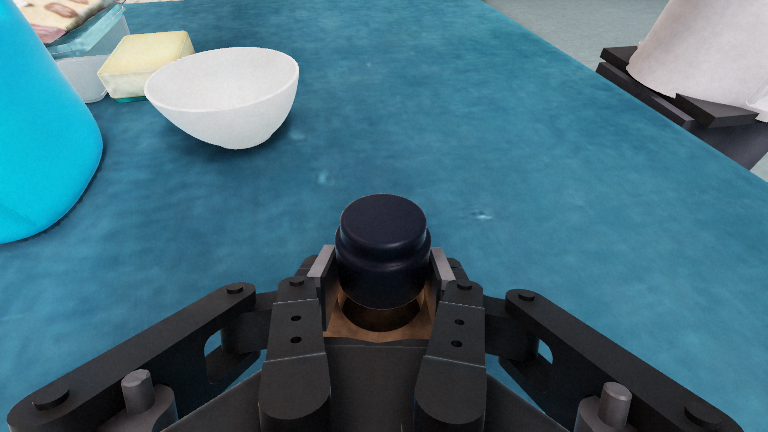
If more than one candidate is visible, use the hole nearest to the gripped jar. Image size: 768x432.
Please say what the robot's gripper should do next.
Swing the gripped jar's rear end 8 degrees towards the camera, pivoting on its leading end. Shift the gripped jar 1 mm left and 2 mm towards the camera. Then push it straight in.
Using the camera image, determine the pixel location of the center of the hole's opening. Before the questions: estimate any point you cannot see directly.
(380, 291)
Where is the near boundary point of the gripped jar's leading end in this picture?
(382, 311)
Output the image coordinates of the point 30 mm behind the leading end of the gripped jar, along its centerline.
(383, 225)
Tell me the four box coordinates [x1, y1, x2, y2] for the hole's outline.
[337, 256, 423, 332]
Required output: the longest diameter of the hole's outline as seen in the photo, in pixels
86 px
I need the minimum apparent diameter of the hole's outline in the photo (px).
75 px
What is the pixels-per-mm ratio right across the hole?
2.1
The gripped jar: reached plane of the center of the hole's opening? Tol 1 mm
no
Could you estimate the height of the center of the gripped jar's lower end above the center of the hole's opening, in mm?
9 mm
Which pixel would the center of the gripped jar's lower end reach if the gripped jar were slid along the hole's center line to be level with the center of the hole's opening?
(382, 286)
